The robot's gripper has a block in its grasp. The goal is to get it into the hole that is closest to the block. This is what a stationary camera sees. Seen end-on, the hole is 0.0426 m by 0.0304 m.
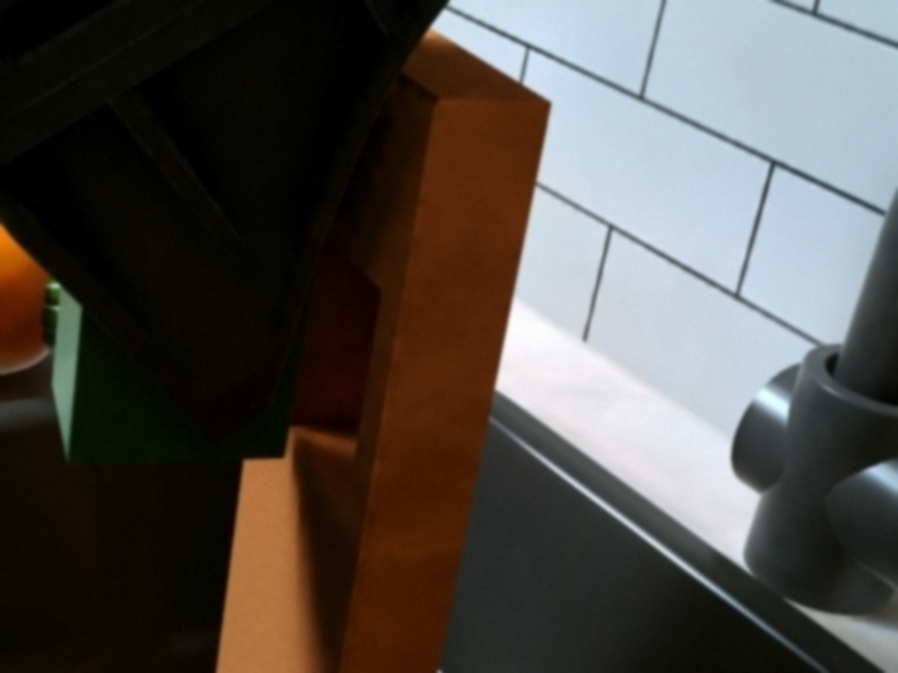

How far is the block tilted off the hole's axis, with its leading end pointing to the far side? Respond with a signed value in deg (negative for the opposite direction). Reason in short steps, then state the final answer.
If it were straight, the block would be seen about 68° from end-on
It's seen about 74° from end-on
Its tail end leans 74 - 68 = 6° to the far side, so its leading end points to the near side
=> -6
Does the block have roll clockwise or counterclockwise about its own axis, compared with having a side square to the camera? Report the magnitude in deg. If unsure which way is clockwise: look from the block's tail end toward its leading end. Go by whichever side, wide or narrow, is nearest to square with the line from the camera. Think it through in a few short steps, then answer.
Across its leading end, its midline runs from (269, 420) to (299, 242)
Square to the camera, that would run from (283, 438) to (284, 231)
So it's rolled about 31° clockwise
=> clockwise, 31 degrees
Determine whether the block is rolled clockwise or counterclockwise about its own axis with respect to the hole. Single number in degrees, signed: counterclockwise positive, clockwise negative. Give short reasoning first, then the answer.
Across its leading end, its midline runs from (269, 420) to (299, 242)
Matched to the hole, that would run from (271, 425) to (296, 238)
So it's rolled about 6° clockwise
=> -6
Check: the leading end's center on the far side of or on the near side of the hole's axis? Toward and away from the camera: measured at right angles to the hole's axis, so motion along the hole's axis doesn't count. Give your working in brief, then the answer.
Leading end at (283, 334), hole at (330, 363)
Gap along the axis ≈ 8.1 mm
Pushed straight in, it lands at (324, 332)
Its miss has a component of 4.7 px to the far side
Scale that way ≈ 2.18 px/mm
Offset = 4.7 / 2.18 = 2.2 mm
=> far side
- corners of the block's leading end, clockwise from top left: (282, 210), (316, 277), (284, 459), (254, 384)
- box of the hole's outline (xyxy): [286, 224, 381, 505]
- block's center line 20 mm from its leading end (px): (174, 333)
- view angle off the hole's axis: 66 degrees
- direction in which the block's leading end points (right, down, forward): [0.93, 0.01, 0.37]
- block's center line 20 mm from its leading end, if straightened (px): (178, 339)
